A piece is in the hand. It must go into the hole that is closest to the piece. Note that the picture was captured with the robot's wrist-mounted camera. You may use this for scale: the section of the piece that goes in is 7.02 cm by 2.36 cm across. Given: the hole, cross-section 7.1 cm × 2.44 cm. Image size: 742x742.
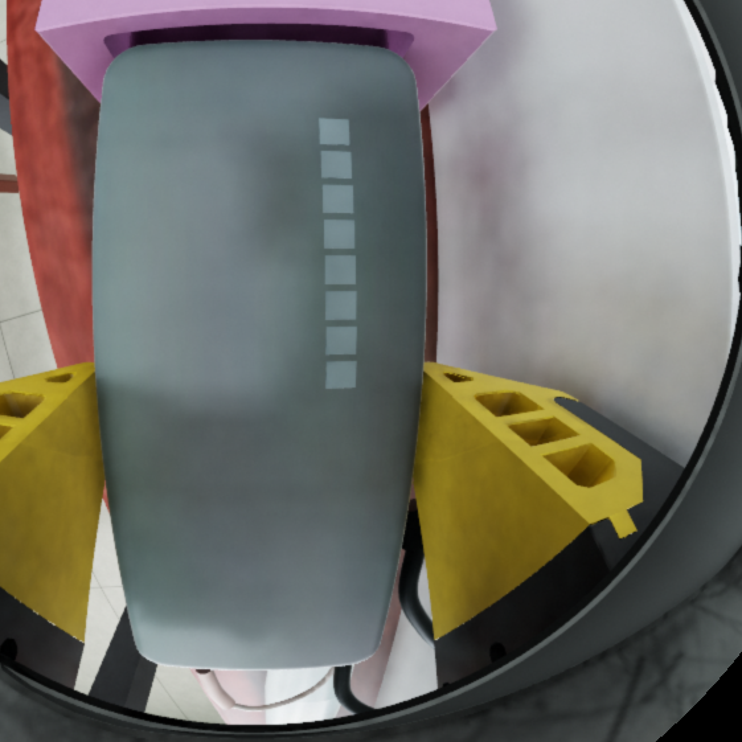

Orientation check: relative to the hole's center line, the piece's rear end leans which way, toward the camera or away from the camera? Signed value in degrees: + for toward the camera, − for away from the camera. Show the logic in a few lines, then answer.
If it were straight, the piece would be seen about 60° from end-on
It's seen about 62° from end-on
Its rear end leans 62 - 60 = 2° away from the camera, so its leading end points toward the camera
Answer: -2
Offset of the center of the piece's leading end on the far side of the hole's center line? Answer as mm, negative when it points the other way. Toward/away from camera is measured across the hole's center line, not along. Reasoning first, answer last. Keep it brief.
Leading end at (260, 59), hole at (259, 51)
Gap along the axis ≈ 1.4 mm
Pushed straight in, it lands at (260, 54)
Its miss has a component of 3.5 px away from the camera
Scale that way ≈ 2.05 px/mm
Offset = 3.5 / 2.05 = 1.7 mm
Answer: 1.7
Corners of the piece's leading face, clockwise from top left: (121, 42), (398, 45), (373, 84), (144, 82)
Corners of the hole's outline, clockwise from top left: (99, 35), (418, 33), (389, 79), (128, 81)
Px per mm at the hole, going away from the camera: 2.1
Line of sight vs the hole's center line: 59 degrees
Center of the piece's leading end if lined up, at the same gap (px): (259, 56)
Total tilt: 2 degrees
